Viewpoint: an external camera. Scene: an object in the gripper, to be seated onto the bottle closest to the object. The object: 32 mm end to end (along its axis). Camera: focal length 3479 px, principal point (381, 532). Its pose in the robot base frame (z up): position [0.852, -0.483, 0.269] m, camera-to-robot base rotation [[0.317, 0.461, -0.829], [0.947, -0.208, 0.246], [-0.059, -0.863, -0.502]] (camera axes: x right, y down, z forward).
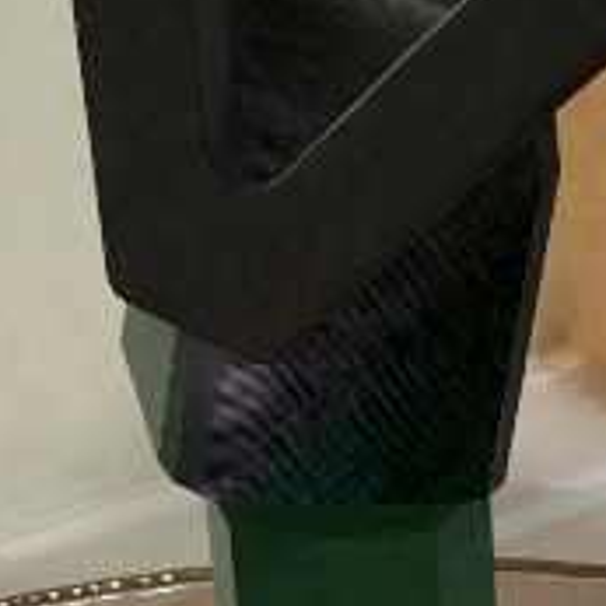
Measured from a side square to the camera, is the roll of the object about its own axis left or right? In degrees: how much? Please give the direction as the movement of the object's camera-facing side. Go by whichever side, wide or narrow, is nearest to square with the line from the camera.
17 degrees right
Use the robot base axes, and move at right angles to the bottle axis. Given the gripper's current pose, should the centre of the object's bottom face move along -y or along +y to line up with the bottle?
+y
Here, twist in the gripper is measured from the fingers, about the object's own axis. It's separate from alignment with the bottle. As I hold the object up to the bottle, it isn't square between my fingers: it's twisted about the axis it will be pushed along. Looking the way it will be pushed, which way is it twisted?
Counterclockwise
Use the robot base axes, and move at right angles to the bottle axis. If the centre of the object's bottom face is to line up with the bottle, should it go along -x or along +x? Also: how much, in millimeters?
2.0 mm +x
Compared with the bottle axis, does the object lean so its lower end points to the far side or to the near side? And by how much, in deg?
4 degrees to the far side
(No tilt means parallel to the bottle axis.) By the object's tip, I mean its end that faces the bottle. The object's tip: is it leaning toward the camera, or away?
away
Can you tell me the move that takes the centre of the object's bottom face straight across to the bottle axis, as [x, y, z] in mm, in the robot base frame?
[2.0, 2.0, 0.0]
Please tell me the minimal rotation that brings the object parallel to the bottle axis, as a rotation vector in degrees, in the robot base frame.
[11, -7, 0]
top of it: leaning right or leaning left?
right
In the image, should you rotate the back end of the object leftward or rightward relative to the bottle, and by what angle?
Leftward, 12°
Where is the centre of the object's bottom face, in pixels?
(309, 402)
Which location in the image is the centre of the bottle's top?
(345, 477)
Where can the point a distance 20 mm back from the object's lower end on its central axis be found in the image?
(345, 188)
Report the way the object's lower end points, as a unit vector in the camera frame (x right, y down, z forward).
[-0.15, 0.83, 0.54]
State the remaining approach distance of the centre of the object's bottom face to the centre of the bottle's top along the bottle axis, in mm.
6.5 mm
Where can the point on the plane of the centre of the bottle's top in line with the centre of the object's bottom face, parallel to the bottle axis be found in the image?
(315, 471)
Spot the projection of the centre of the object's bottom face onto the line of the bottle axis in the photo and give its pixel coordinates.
(340, 407)
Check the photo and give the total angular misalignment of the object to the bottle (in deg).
13
